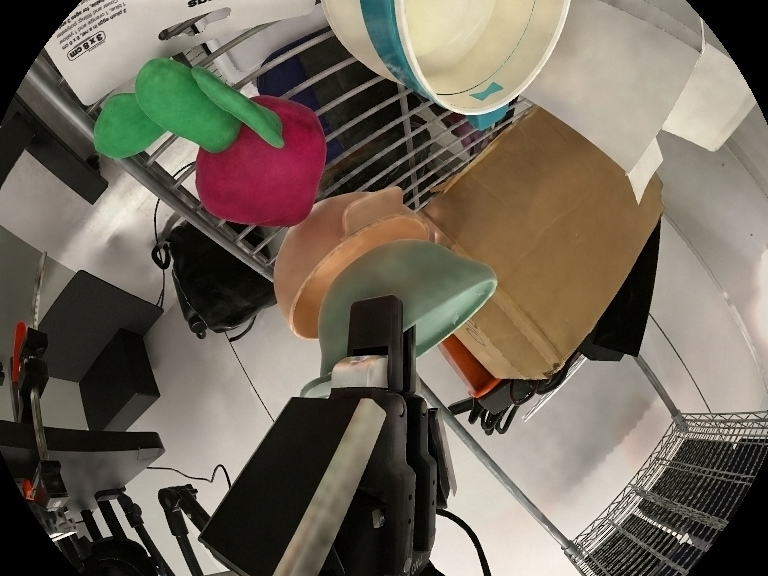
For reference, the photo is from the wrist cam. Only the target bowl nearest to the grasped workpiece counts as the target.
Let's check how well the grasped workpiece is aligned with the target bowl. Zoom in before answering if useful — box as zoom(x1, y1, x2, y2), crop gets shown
zoom(230, 130, 500, 400)
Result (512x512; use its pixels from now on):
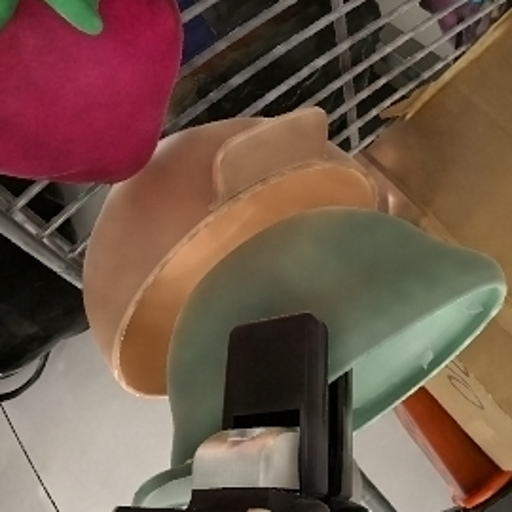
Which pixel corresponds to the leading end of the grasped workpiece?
(273, 286)
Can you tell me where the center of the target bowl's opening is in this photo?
(257, 293)
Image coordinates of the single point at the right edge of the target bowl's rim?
(374, 193)
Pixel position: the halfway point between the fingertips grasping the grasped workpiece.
(293, 337)
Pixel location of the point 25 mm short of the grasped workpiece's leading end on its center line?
(313, 343)
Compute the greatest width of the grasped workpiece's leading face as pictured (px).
228
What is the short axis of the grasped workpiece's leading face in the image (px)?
93
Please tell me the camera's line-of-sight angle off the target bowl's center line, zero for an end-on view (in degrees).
67
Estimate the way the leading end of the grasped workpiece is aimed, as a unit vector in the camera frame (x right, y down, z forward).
[-0.54, -0.76, 0.36]
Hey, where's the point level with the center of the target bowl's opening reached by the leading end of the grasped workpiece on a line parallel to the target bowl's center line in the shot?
(261, 272)
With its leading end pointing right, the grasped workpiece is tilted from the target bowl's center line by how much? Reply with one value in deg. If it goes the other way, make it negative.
6
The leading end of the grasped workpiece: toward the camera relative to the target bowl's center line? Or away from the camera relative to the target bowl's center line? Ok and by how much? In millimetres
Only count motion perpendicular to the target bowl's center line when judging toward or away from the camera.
11 mm toward
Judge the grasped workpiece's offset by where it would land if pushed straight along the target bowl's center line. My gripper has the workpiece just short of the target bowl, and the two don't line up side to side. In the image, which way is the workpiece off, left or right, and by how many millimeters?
Right, 6 mm
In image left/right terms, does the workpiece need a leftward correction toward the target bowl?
Yes
